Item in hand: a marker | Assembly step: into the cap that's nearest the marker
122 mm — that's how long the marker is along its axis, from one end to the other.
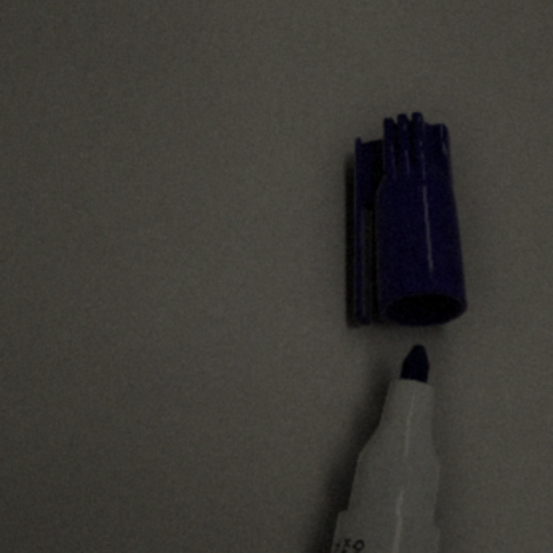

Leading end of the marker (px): (419, 344)
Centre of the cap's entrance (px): (423, 310)
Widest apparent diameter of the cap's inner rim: 75 px
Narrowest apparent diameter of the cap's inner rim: 31 px
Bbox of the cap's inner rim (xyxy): [385, 294, 460, 325]
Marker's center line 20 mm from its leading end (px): (399, 465)
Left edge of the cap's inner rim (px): (385, 313)
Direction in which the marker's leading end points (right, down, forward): [0.15, -0.88, 0.45]
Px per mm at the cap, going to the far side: 2.3
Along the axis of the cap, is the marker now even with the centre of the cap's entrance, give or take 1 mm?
No
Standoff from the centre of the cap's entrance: 8.6 mm
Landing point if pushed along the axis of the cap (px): (416, 297)
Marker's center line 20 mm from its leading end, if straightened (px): (427, 467)
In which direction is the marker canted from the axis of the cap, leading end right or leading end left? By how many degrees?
12 degrees right
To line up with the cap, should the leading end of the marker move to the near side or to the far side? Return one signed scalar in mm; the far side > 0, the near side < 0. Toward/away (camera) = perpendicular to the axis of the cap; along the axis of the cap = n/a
5.7
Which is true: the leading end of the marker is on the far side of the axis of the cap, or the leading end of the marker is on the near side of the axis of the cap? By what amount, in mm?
5.7 mm to the near side
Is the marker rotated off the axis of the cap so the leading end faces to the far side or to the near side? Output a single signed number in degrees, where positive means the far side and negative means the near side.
2
